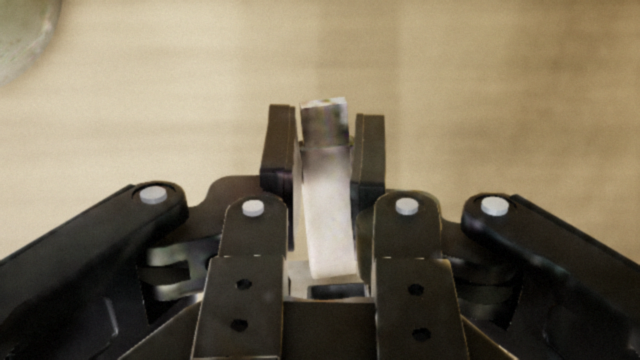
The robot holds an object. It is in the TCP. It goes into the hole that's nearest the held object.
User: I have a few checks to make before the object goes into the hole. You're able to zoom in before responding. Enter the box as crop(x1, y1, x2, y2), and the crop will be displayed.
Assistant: crop(160, 20, 460, 320)
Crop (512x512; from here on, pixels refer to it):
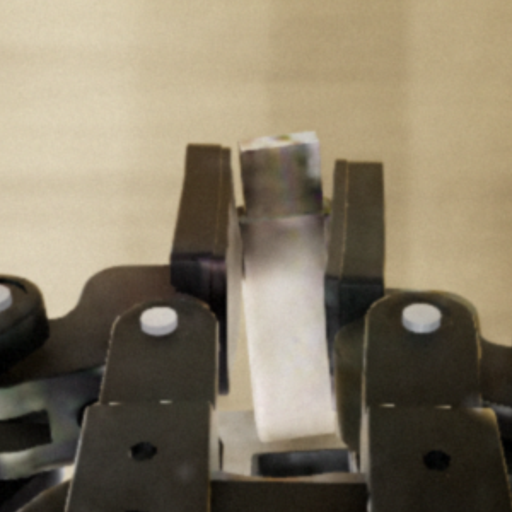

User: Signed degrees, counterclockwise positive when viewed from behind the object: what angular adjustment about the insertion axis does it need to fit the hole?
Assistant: -9

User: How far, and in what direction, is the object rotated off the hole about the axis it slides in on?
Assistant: 9 degrees counterclockwise

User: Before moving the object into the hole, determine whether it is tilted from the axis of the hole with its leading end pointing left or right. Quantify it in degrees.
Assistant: 1° left

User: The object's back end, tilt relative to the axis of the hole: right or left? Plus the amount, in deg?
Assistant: 1° right

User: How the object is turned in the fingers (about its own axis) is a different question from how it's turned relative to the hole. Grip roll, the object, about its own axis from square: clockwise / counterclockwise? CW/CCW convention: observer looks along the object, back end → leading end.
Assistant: Counterclockwise

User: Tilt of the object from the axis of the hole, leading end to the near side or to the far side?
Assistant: Near side

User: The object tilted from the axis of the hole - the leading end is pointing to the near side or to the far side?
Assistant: Near side

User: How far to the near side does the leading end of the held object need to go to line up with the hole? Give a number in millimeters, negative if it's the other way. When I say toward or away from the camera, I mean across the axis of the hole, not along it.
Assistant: 6.2

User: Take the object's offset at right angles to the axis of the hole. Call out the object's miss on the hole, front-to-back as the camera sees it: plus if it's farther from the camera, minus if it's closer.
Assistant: +6.2 mm
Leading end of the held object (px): (300, 430)
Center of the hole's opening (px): (304, 468)
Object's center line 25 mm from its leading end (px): (291, 304)
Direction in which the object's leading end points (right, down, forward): [0.07, 0.87, 0.49]
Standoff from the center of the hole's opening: 3.3 mm
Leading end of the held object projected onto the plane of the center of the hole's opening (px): (302, 444)
